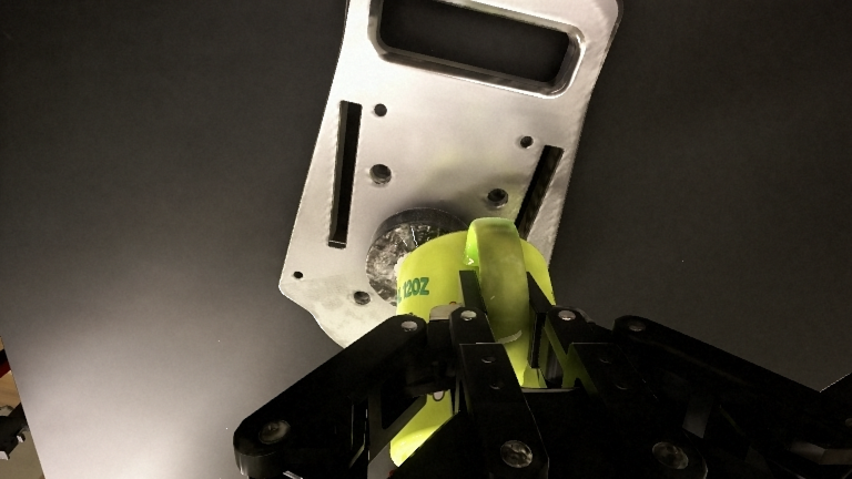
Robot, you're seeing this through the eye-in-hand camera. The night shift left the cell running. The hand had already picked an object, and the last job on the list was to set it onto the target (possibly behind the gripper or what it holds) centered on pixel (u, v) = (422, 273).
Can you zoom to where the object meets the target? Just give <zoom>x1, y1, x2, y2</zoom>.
<zoom>260, 59, 680, 479</zoom>
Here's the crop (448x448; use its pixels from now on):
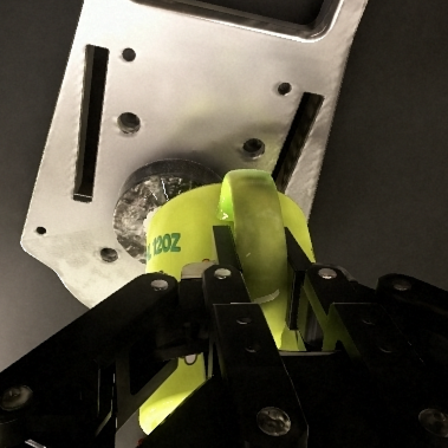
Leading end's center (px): (225, 235)
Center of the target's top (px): (173, 229)
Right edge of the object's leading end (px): (304, 233)
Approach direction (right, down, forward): [0.05, -0.57, 0.82]
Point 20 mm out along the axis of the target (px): (171, 253)
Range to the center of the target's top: 25.5 cm
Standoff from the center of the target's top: 11.3 mm
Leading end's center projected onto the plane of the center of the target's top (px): (225, 222)
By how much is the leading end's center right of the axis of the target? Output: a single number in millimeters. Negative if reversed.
29.3
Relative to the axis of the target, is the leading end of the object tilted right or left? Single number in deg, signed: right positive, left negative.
-3
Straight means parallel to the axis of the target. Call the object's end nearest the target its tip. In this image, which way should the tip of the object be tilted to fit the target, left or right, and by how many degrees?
Right, 3 degrees
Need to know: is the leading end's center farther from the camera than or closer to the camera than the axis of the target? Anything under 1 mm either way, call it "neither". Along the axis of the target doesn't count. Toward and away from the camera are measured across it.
Closer
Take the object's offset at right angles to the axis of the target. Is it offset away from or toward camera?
Toward
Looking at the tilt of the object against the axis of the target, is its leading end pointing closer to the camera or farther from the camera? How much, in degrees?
Closer, 13°
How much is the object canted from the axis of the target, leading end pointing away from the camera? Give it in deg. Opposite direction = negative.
-13
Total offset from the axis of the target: 29.8 mm
